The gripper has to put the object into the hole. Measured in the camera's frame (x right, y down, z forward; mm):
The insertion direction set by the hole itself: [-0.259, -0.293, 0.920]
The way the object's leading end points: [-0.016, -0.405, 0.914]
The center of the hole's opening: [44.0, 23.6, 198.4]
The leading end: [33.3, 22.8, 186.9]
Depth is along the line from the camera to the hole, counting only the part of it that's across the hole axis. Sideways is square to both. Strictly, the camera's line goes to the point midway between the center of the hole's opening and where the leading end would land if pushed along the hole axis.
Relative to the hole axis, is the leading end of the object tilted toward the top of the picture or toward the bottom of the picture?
Up
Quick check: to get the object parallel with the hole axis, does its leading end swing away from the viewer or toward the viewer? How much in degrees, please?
6° toward
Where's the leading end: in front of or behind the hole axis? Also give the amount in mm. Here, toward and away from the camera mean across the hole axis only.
12.3 mm in front
